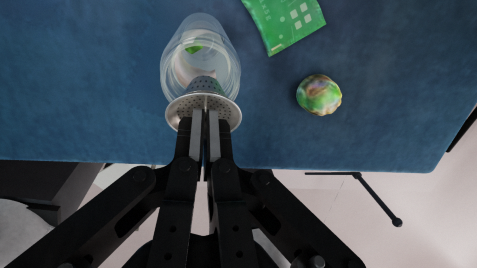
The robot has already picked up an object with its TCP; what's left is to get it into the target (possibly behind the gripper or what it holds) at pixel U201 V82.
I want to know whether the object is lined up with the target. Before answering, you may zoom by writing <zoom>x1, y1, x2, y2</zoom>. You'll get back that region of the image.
<zoom>140, 10, 280, 150</zoom>
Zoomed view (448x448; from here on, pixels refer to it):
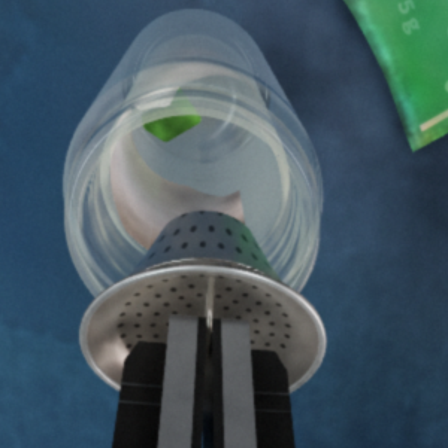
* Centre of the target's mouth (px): (195, 231)
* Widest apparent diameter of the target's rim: 229 px
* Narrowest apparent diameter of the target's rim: 217 px
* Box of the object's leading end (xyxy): [156, 208, 257, 279]
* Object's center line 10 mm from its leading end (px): (206, 281)
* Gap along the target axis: 8.2 mm
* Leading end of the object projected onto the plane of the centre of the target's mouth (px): (207, 233)
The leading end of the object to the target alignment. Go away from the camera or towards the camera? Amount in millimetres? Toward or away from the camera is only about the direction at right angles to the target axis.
0.3 mm towards
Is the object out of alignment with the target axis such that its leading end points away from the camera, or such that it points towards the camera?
Towards
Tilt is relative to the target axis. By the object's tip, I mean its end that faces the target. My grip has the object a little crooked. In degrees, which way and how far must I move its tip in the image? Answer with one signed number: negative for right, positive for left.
2°
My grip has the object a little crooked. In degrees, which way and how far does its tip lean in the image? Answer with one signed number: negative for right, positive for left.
-2°
